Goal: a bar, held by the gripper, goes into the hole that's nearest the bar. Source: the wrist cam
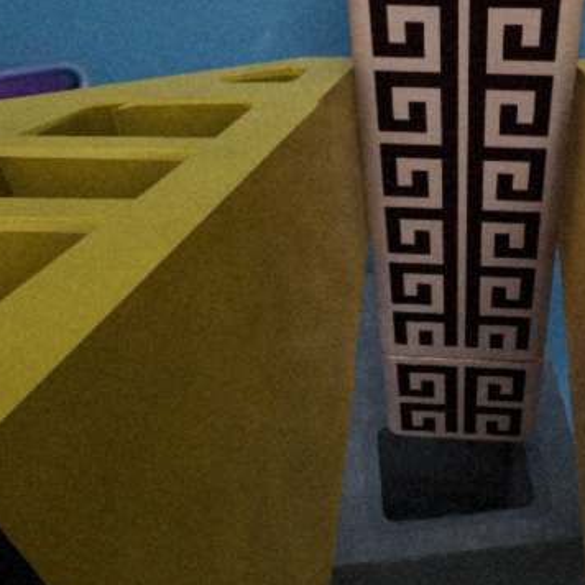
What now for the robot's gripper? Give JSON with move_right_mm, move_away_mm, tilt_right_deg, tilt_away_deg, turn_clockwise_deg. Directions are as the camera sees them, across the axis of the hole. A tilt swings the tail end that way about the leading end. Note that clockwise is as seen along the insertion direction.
{"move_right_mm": -0.8, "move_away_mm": 2.3, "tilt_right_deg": 1, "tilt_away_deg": -1, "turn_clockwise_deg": -11}
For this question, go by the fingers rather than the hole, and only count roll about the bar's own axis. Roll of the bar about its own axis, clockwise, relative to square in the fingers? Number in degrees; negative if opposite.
3
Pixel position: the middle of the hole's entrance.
(453, 465)
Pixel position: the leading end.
(461, 403)
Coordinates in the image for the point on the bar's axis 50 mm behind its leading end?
(464, 56)
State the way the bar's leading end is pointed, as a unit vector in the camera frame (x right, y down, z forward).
[0.01, 0.73, 0.68]
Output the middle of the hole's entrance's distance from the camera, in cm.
12.3 cm
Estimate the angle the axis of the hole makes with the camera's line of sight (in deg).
32 degrees
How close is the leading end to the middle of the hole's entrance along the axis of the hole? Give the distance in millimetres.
18 mm
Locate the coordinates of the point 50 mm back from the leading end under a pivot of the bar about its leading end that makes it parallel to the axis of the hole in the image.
(472, 61)
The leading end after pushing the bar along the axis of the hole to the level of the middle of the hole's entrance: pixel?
(458, 478)
